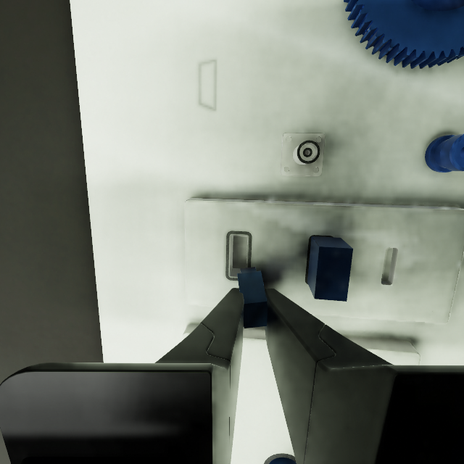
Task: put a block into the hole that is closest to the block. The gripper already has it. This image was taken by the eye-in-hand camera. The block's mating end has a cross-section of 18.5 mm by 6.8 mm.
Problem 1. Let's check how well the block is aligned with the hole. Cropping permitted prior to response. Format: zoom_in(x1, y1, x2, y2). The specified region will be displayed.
zoom_in(170, 170, 360, 360)
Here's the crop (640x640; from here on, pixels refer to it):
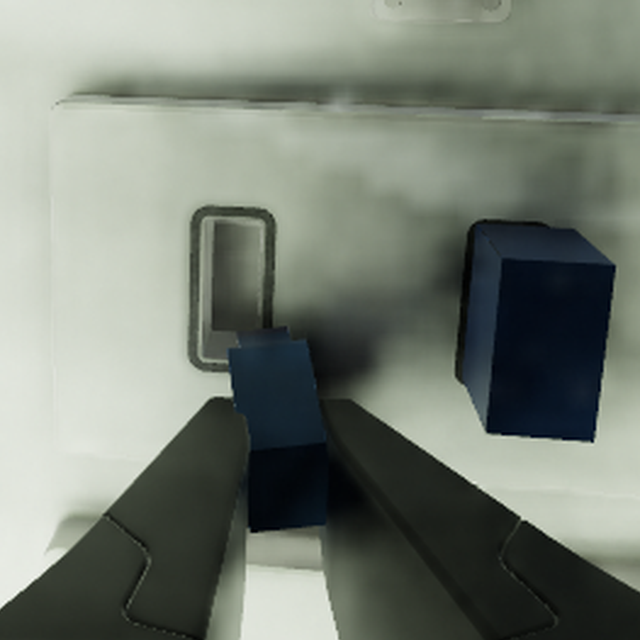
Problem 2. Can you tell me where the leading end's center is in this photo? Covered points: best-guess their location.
(269, 393)
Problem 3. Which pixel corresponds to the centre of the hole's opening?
(231, 291)
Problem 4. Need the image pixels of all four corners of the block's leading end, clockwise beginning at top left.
(236, 331), (287, 325), (301, 452), (251, 458)
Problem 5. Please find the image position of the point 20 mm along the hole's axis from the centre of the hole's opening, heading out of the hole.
(216, 346)
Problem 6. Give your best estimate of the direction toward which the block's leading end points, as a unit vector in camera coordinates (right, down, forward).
[-0.01, -0.20, 0.98]
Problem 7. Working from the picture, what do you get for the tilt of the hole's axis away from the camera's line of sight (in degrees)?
18°
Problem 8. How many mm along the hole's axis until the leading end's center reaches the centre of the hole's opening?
1.0 mm
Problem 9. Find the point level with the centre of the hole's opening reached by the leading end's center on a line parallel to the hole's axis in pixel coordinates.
(269, 390)
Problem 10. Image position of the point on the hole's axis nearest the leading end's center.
(230, 294)
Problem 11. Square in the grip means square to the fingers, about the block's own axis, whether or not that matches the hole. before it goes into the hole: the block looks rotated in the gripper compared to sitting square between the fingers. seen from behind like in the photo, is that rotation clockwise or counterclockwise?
counterclockwise
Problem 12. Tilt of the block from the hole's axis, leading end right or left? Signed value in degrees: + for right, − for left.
-7
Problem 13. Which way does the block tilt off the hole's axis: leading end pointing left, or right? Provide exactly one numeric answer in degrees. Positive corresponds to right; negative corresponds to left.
-7
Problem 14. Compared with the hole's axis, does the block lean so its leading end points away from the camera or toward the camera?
Away
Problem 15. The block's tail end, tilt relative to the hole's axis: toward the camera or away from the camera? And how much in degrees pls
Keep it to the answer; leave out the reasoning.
Toward, 2°
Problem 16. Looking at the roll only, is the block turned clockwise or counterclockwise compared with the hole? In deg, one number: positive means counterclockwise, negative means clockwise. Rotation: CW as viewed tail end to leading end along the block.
8
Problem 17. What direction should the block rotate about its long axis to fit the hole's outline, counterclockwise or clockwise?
Clockwise
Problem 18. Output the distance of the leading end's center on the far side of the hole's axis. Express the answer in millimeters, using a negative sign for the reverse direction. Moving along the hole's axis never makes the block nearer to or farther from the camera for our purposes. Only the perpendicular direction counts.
12.8
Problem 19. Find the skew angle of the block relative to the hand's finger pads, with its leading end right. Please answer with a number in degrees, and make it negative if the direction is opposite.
0
